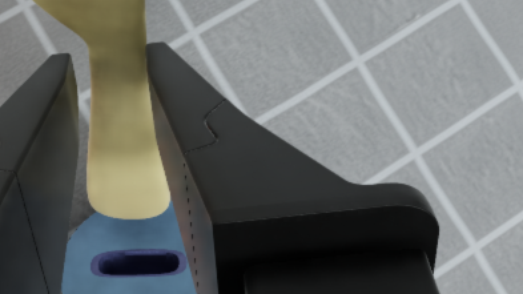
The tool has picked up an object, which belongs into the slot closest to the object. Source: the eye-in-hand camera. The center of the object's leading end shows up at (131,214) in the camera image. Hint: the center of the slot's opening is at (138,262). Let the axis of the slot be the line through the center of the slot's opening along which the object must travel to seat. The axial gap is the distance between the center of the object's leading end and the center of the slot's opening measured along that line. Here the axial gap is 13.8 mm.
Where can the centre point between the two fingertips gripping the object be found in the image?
(116,60)

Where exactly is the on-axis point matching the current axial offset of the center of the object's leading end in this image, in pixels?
(131,235)

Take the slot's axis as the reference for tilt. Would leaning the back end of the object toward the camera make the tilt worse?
Yes

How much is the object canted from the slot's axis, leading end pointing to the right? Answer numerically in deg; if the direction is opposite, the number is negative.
-3

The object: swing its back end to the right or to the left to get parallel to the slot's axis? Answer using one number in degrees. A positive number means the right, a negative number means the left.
-3

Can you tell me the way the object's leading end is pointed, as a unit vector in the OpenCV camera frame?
[0.04, 0.53, 0.85]

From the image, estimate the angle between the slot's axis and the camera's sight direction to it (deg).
33

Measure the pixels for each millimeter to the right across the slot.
3.5

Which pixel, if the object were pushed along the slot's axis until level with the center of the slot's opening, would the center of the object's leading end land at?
(138,241)

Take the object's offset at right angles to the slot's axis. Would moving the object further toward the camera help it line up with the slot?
Yes

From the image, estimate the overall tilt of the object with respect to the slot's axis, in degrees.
15
